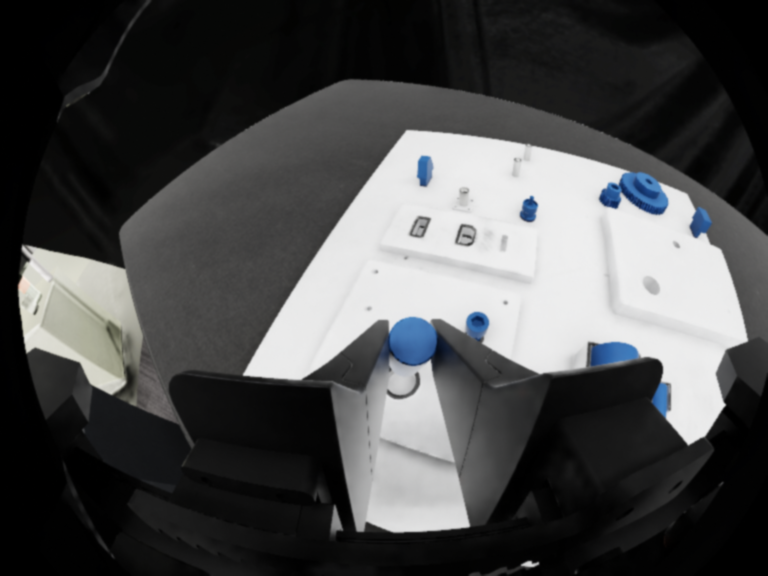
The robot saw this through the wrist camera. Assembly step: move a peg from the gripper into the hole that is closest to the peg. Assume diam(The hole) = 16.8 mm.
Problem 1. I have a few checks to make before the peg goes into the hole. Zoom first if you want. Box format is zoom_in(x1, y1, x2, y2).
zoom_in(340, 260, 530, 450)
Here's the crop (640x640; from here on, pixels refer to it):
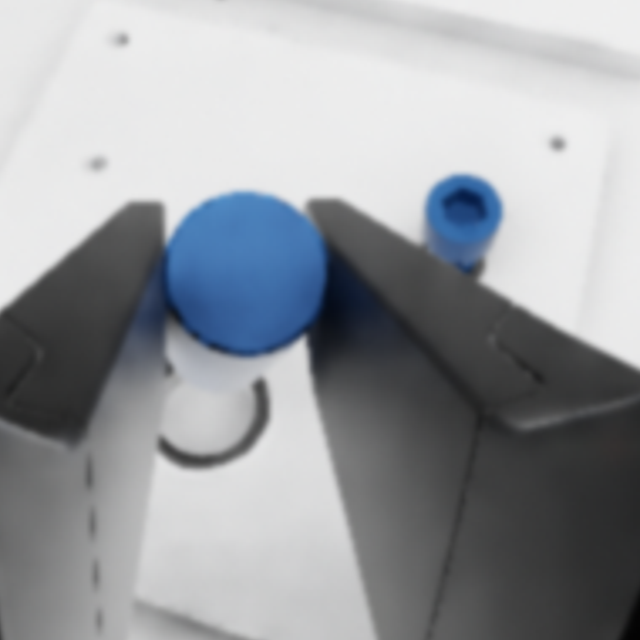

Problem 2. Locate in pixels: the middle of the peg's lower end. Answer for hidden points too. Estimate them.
(220, 337)

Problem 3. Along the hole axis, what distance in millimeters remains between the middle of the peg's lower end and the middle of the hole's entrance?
27.1 mm

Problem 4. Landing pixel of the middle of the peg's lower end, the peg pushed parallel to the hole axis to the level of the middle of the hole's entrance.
(234, 397)

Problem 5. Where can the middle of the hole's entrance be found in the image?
(204, 406)

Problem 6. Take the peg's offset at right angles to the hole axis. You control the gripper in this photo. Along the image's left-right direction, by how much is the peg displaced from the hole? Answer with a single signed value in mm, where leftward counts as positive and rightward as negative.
-5.2 mm

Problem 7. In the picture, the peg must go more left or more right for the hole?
More left

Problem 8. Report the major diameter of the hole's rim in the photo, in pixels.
102 px

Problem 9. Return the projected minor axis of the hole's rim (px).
96 px

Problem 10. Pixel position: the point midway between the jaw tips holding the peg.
(225, 245)

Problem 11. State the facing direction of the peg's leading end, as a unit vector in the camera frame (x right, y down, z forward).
[0.02, 0.36, 0.93]

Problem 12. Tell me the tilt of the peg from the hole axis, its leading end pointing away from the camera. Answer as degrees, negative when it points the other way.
16

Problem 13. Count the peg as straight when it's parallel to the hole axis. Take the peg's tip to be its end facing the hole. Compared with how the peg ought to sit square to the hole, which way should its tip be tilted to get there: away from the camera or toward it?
Toward it

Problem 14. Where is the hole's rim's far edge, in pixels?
(191, 360)
